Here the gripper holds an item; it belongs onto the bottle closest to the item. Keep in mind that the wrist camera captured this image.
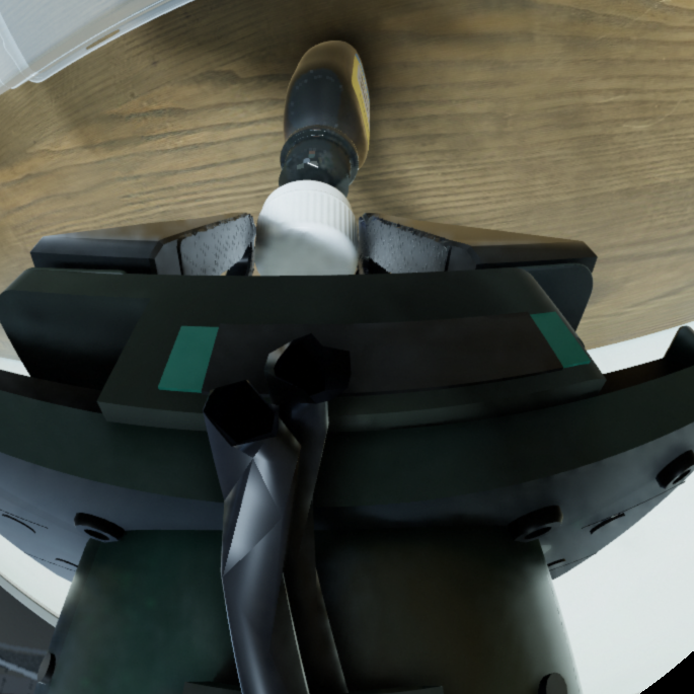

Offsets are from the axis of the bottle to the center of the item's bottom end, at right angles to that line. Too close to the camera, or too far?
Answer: Too far.
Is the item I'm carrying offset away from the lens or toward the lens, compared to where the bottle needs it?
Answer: It's offset away from the lens.
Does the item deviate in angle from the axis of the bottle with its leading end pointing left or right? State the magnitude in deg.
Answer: Left, 7.4°
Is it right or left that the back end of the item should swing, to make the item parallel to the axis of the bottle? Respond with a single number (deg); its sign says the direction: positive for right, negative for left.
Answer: -7.4
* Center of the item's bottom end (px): (307, 217)
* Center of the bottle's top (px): (313, 186)
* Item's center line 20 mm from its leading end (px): (306, 262)
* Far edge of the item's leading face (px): (299, 249)
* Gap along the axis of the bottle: 13.4 mm
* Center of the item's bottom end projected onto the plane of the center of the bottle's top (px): (312, 192)
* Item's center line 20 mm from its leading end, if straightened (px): (296, 261)
